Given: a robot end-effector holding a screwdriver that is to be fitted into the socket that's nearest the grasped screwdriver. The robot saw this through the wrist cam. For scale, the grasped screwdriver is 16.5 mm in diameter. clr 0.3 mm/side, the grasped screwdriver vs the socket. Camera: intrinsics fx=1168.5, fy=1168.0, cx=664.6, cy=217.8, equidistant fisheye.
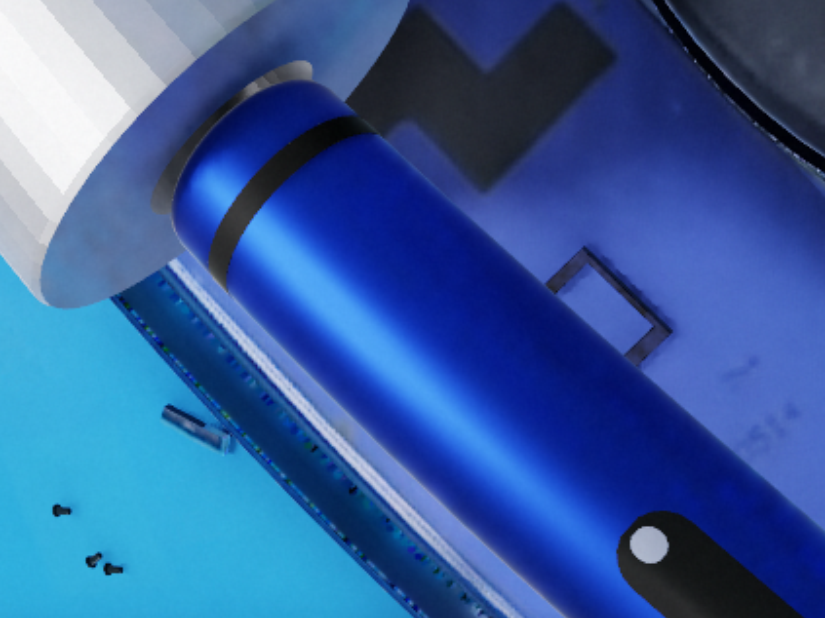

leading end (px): (242, 152)
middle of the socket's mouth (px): (232, 138)
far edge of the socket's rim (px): (250, 158)
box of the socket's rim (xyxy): [150, 60, 312, 214]
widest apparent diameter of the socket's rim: 216 px
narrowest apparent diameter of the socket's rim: 58 px
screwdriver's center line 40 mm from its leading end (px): (631, 519)
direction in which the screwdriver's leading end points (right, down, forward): [-0.75, -0.64, 0.16]
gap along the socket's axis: 2.2 mm
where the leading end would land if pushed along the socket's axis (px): (224, 132)
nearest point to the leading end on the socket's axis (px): (250, 158)
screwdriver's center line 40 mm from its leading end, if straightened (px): (606, 531)

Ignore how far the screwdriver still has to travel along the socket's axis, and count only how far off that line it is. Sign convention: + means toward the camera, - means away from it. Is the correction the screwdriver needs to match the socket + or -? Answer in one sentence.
The correction is -.

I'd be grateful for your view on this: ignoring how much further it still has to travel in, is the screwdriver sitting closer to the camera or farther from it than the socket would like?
closer

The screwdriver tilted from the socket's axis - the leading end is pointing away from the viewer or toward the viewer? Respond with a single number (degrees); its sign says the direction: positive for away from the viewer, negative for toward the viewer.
+11.7

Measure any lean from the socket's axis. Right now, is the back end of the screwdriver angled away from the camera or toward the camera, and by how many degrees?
Toward the camera, 11.7 degrees
